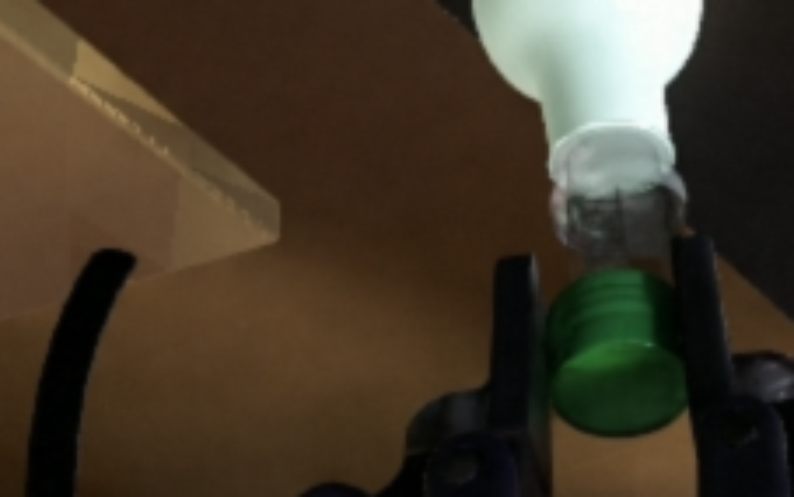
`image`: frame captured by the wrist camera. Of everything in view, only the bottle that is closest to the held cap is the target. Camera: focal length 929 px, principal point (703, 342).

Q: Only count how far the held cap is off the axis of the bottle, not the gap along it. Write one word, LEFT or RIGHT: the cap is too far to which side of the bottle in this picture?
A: LEFT
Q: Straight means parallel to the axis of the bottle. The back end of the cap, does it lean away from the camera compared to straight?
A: No
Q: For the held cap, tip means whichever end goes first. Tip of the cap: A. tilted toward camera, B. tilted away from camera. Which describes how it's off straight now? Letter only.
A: B
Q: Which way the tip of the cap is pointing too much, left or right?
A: It points too much to the right.
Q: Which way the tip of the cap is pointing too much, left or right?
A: It points too much to the right.
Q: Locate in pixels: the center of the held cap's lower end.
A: (618, 319)
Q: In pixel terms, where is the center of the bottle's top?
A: (630, 283)
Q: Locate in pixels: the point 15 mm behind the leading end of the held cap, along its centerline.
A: (621, 383)
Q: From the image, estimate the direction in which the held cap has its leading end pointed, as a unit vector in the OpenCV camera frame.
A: [-0.10, -0.72, 0.68]
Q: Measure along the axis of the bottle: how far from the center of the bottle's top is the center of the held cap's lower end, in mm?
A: 7 mm
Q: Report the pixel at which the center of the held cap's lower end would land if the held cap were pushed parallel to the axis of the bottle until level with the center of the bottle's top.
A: (613, 285)
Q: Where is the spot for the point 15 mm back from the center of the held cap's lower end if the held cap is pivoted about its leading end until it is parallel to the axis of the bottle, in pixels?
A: (628, 396)
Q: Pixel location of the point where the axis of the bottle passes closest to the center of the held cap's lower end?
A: (634, 317)
